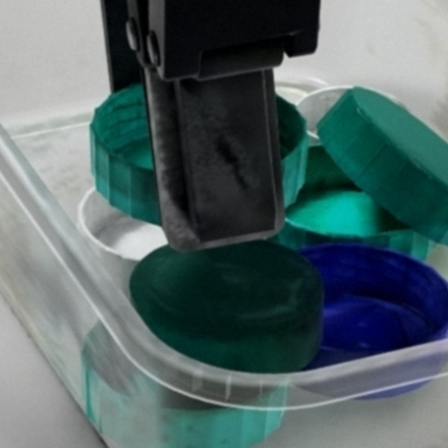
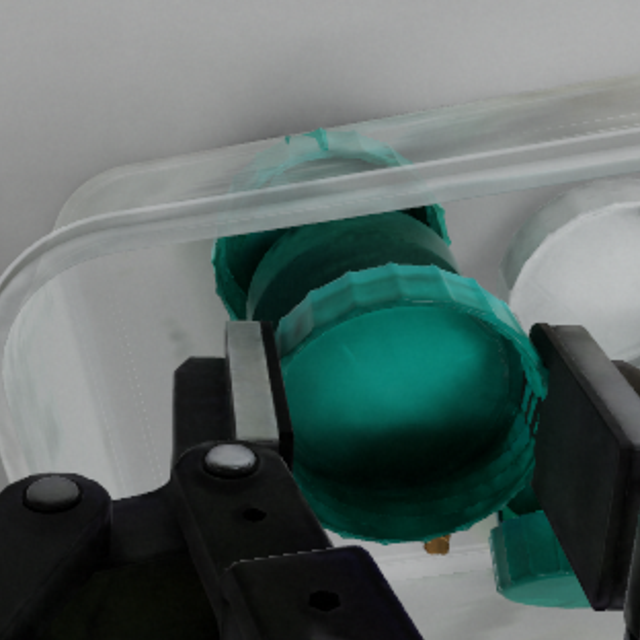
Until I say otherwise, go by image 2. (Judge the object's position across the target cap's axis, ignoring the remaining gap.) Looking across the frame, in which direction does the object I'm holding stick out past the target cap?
To the right.

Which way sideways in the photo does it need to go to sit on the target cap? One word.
left

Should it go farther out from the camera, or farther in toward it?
Farther out from the camera, 6 mm.

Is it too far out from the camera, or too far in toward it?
Too far in toward the camera, 6 mm.
